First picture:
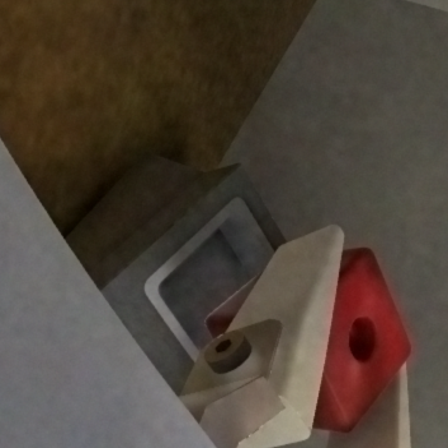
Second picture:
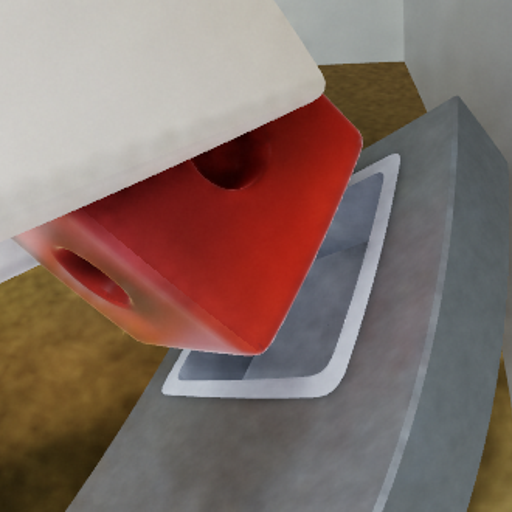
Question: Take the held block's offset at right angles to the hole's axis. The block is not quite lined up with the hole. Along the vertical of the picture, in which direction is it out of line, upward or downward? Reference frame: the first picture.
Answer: Downward

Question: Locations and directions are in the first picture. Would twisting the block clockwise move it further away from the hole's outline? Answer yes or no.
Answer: Yes

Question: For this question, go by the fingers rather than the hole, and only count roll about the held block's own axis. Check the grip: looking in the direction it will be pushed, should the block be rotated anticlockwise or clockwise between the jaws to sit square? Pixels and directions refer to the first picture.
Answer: It should be rotated anticlockwise between the jaws.
